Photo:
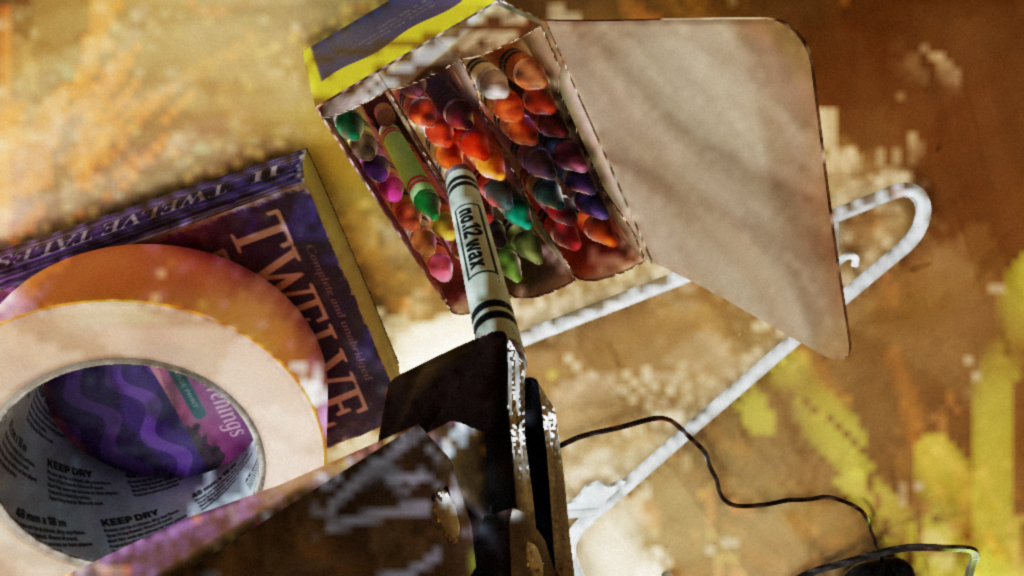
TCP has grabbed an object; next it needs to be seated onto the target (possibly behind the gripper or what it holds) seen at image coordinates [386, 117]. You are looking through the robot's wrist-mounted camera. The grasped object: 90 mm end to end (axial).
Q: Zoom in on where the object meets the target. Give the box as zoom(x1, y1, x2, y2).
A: zoom(330, 0, 560, 230)
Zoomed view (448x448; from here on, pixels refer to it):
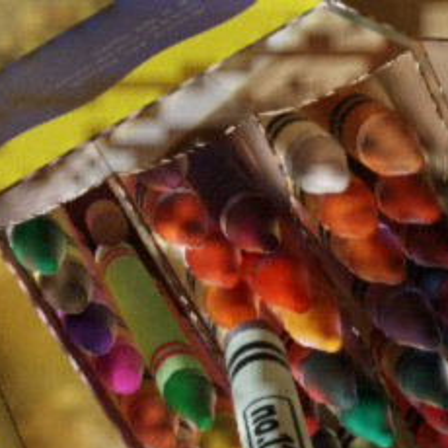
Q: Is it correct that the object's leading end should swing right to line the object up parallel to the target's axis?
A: no
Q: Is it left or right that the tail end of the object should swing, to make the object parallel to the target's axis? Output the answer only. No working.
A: right
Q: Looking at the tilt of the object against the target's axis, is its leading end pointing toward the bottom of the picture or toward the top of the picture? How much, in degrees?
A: 3° up
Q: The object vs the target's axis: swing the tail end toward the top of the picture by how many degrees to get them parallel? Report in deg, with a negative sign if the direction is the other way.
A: 3
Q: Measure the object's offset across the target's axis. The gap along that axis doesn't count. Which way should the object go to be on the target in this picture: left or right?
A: left
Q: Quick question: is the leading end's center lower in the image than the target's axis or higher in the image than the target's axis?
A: higher
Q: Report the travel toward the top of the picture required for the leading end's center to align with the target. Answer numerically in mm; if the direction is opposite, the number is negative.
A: -9
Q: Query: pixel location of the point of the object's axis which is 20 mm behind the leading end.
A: (267, 409)
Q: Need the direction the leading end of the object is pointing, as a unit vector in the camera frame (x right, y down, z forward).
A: [-0.15, -0.51, 0.84]
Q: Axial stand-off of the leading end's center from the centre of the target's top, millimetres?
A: 97 mm
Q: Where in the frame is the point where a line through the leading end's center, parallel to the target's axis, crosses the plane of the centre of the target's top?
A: (136, 178)
